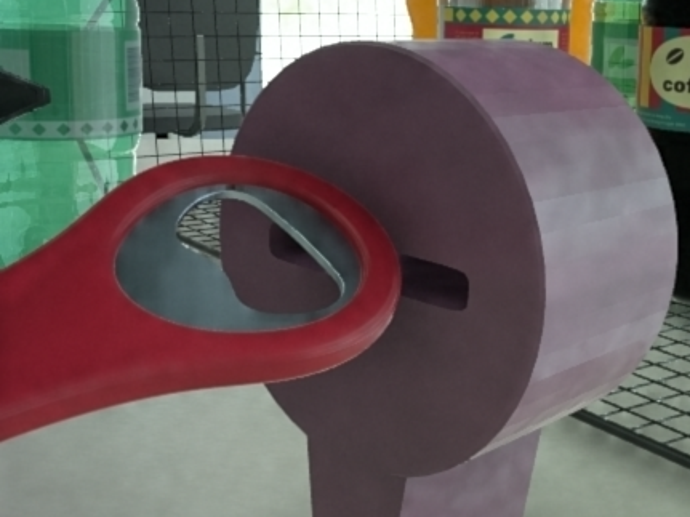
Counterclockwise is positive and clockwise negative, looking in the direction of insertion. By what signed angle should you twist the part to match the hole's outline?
+27°
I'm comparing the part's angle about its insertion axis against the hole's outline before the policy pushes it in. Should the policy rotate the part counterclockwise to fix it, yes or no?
Yes.
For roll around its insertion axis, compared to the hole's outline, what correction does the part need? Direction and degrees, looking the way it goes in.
Counterclockwise 27°
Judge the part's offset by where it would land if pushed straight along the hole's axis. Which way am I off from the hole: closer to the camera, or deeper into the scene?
Closer to the camera.
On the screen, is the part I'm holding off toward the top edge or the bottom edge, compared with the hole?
top
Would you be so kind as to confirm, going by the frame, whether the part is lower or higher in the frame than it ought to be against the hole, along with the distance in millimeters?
Higher, 8.5 mm
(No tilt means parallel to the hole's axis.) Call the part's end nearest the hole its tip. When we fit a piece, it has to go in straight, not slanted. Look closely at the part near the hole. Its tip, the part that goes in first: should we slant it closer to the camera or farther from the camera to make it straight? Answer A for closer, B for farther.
B
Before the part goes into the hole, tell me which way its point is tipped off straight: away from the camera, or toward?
Toward
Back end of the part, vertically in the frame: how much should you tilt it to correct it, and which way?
9°, up
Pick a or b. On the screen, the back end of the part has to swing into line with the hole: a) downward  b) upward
b
